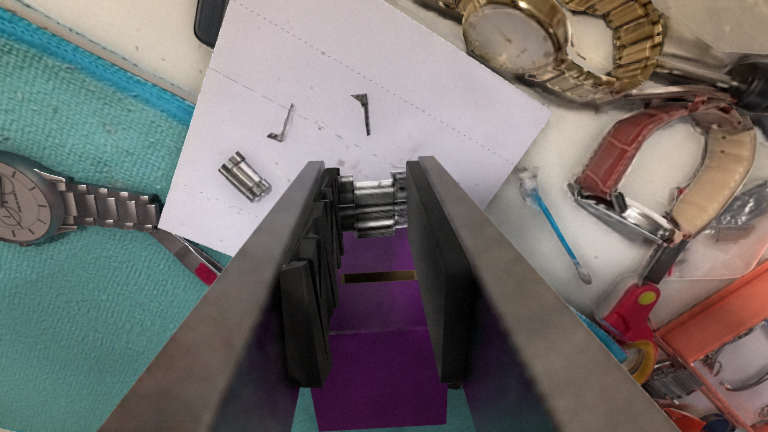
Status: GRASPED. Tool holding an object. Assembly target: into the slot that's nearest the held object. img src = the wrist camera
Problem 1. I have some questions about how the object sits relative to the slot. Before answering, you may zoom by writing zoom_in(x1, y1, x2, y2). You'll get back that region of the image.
zoom_in(300, 140, 490, 330)
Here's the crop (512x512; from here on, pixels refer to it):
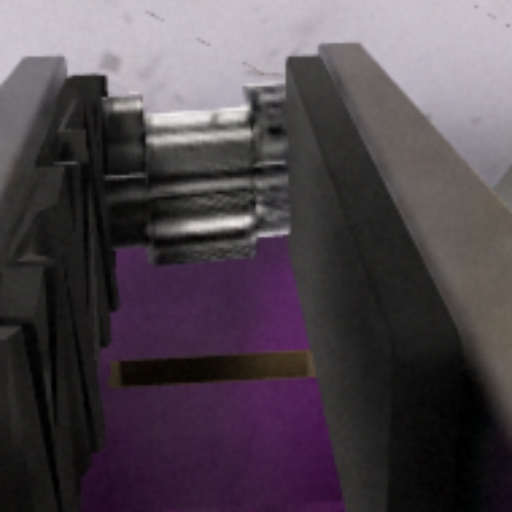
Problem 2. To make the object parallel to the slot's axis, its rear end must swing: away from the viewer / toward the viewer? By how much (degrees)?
toward, 12.4°
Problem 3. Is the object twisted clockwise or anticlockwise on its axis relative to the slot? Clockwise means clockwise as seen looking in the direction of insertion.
anticlockwise
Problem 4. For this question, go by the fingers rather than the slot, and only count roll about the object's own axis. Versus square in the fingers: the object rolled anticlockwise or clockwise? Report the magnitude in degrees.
anticlockwise, 14.8°
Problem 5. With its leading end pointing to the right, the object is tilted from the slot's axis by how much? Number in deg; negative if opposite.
-1.4
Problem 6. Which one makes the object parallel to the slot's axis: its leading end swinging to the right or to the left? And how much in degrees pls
right, 1.4°
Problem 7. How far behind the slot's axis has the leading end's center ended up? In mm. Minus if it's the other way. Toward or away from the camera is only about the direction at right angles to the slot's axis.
-0.2
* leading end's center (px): (203, 260)
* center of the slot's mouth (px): (214, 368)
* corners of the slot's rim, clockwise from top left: (119, 361), (308, 350), (312, 376), (116, 387)
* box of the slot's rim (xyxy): [116, 350, 312, 387]
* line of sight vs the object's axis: 74.1°
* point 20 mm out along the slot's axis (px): (201, 180)
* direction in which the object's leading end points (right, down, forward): [0.03, 0.98, 0.22]
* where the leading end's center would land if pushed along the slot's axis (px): (210, 370)
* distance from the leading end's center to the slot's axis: 0.4 mm
